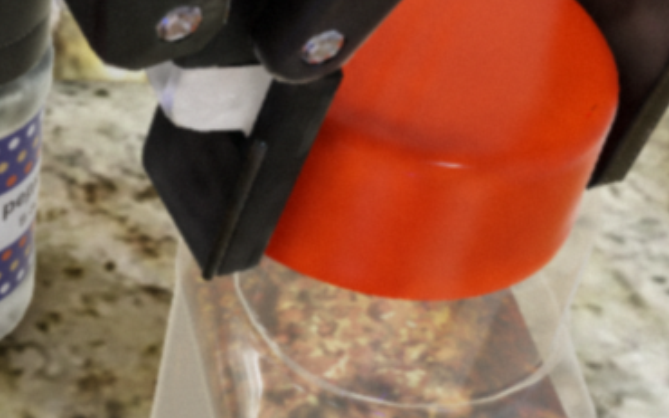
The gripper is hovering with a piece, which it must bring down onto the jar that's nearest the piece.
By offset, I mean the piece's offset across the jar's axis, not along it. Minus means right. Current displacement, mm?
8.2 mm
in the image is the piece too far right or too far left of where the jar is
too far left
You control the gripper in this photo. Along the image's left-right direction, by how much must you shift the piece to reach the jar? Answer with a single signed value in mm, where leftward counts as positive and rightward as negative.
-8.2 mm
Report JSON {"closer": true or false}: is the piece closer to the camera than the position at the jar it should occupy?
{"closer": true}
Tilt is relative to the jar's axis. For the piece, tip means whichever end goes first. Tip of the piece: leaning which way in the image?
Left
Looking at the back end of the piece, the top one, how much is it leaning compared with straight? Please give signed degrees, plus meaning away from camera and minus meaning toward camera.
+1.8°
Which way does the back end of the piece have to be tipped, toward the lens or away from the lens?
Toward the lens
